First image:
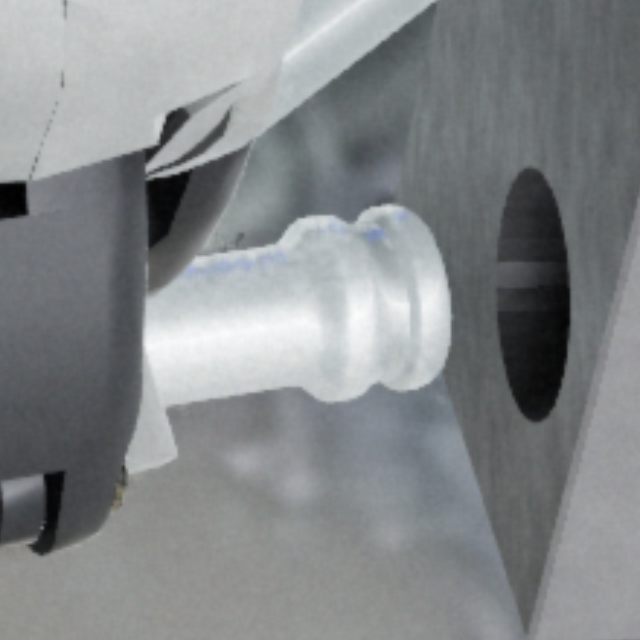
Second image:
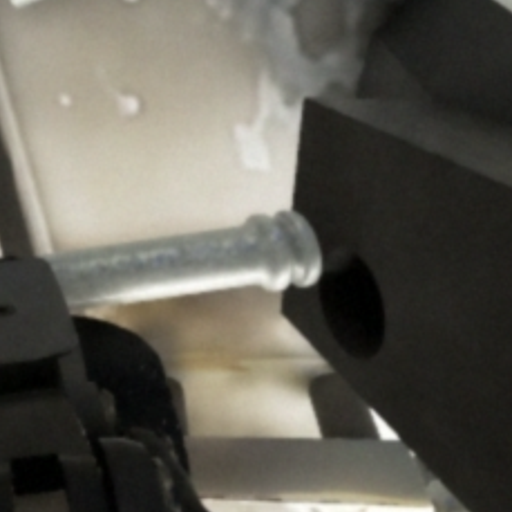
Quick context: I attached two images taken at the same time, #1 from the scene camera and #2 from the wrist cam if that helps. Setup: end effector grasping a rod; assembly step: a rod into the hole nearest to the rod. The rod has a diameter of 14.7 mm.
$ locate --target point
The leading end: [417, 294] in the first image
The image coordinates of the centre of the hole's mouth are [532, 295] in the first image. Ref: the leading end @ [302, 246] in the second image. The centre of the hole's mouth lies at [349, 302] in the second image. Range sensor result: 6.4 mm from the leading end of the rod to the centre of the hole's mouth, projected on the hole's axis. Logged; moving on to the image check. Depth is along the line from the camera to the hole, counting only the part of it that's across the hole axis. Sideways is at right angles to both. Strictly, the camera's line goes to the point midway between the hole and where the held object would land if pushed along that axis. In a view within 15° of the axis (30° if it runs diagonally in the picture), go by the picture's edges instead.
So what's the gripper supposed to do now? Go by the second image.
Tilt the rod's tail end 8 degrees up in the image and 5 degrees towards the camera, pivoting on its leading end. Shift the rod 10 mm down in the image and 3 mm towards the camera. Then push it straight in.
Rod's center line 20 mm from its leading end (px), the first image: [183, 331]
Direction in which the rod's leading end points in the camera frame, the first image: [0.92, -0.16, 0.36]
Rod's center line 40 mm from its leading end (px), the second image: [111, 274]
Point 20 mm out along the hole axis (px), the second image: [252, 302]
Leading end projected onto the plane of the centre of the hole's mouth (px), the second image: [332, 246]
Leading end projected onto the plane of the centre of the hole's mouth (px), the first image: [494, 292]
